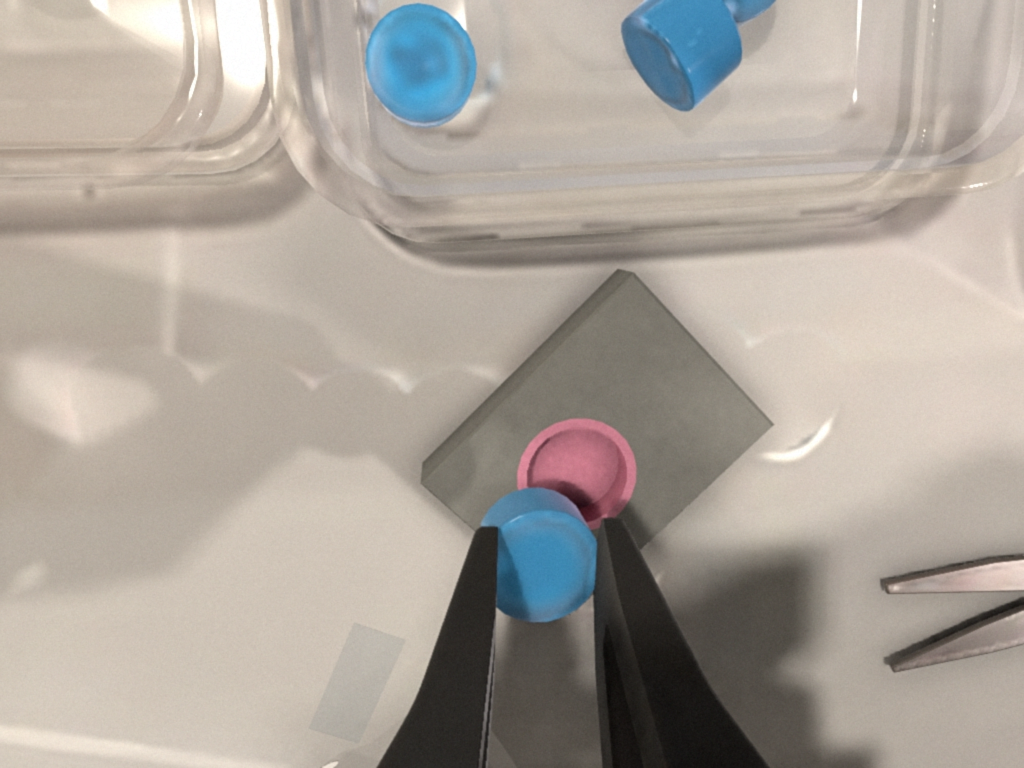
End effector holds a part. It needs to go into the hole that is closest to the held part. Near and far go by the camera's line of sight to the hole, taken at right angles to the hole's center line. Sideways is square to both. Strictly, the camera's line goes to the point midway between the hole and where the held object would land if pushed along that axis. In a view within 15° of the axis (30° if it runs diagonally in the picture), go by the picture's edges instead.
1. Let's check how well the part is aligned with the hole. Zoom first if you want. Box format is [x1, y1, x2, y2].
[360, 350, 730, 720]
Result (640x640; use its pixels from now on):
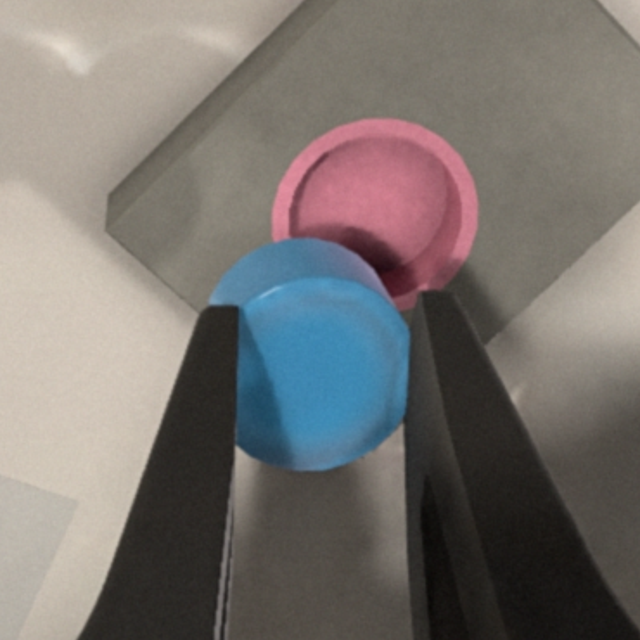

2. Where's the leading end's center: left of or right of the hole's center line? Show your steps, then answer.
Leading end at (297,324), hole at (375,219)
Gap along the axis ≈ 15.1 mm
Pushed straight in, it lands at (280,266)
Its miss has a component of 106.1 px left
Scale that way ≈ 8.77 px/mm
Offset = 106.1 / 8.77 = 12.1 mm
Answer: left

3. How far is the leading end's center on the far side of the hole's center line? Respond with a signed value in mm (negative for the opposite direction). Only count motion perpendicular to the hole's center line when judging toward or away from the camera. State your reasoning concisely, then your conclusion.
Leading end at (297,324), hole at (375,219)
Gap along the axis ≈ 15.1 mm
Pushed straight in, it lands at (280,266)
Its miss has a component of 7.5 px away from the camera
Scale that way ≈ 8.16 px/mm
Offset = 7.5 / 8.16 = 0.9 mm
Answer: 0.9

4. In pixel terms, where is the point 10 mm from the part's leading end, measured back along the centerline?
(311,370)

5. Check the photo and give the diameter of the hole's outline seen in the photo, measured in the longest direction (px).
177 px

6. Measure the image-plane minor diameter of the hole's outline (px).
164 px

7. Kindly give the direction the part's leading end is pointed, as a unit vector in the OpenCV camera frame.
[-0.11, -0.21, 0.97]
